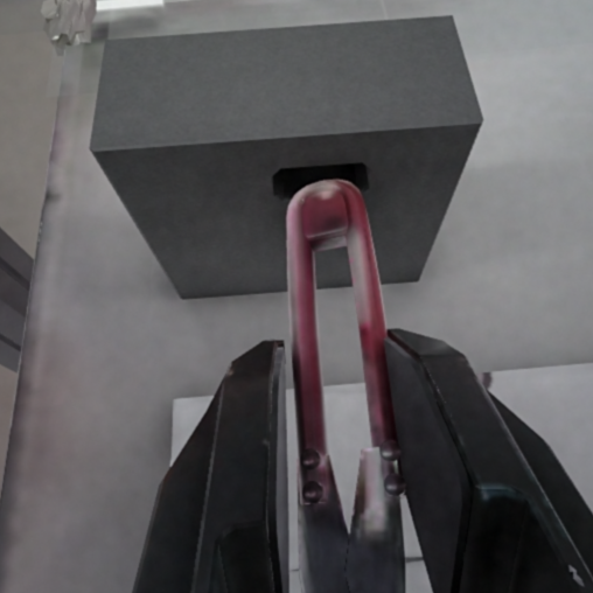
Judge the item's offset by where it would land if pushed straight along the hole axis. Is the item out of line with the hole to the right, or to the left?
right
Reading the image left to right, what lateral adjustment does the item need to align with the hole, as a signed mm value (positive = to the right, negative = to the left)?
-1 mm
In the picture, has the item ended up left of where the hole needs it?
No
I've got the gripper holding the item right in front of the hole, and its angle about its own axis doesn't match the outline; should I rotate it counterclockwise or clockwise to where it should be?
Rotate it 13° clockwise.
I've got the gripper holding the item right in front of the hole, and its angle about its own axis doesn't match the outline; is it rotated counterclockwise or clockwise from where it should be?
It's rotated 13° counterclockwise from where it should be.
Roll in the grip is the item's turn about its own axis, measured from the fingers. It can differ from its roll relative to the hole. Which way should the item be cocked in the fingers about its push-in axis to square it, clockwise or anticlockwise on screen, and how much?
clockwise, 13°
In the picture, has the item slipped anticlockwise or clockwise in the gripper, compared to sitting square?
anticlockwise
